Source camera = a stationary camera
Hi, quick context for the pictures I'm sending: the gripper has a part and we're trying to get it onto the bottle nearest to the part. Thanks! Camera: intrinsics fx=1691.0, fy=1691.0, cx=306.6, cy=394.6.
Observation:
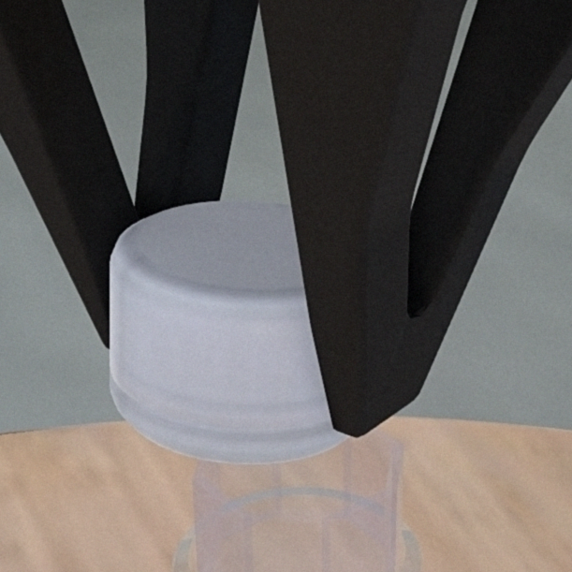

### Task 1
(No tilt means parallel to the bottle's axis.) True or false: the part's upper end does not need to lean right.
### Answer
true
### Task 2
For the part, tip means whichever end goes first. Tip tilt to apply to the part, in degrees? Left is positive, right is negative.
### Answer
-4°
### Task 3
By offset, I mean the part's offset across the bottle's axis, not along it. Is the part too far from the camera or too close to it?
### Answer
Too far from the camera, by 1 mm.
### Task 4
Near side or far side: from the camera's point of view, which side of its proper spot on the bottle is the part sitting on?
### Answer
Far side
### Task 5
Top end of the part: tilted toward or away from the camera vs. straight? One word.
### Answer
away
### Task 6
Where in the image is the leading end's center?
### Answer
(242, 407)
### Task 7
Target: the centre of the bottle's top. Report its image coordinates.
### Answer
(299, 461)
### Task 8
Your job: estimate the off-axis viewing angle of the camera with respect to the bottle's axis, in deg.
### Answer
55
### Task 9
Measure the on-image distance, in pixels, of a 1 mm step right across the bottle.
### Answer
8.0
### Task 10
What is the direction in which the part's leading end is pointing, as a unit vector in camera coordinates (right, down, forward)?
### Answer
[-0.06, 0.89, 0.45]
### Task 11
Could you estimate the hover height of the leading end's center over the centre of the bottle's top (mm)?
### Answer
8
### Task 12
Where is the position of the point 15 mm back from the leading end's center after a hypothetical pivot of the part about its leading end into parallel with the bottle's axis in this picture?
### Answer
(238, 300)
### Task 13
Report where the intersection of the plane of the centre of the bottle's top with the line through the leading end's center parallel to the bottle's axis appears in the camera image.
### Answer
(244, 458)
